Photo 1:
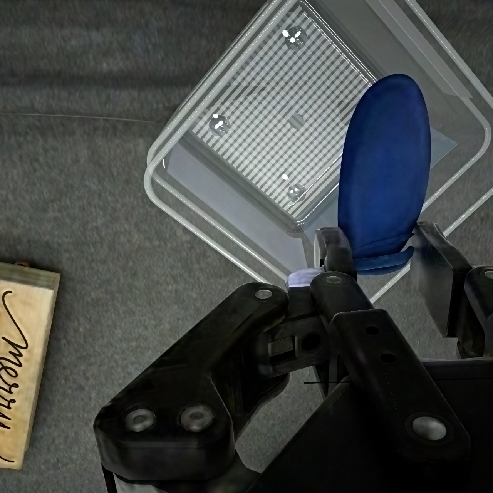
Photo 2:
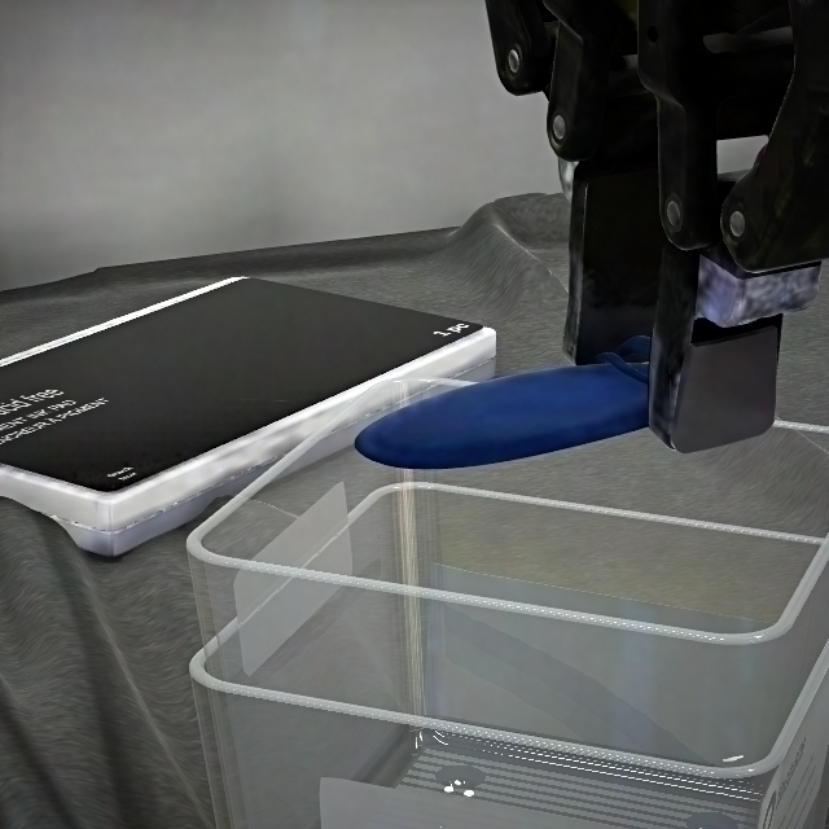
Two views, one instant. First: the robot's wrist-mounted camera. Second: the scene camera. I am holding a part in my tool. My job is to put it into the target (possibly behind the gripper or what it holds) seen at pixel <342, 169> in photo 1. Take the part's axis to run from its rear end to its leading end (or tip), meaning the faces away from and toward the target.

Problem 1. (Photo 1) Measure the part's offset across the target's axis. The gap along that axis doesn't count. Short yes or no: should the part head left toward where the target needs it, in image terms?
Yes
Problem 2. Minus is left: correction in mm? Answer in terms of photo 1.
-11 mm
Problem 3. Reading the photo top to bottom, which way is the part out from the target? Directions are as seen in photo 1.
Toward the bottom
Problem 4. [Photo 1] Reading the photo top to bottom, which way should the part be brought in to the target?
Toward the top
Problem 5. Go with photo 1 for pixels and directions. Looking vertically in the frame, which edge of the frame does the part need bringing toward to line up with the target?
The top edge
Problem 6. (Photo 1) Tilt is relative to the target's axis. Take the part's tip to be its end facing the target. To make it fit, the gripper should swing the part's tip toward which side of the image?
Left
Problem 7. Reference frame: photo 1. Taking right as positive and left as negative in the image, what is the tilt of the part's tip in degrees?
8°
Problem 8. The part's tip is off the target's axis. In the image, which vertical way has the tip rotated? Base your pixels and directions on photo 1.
Down
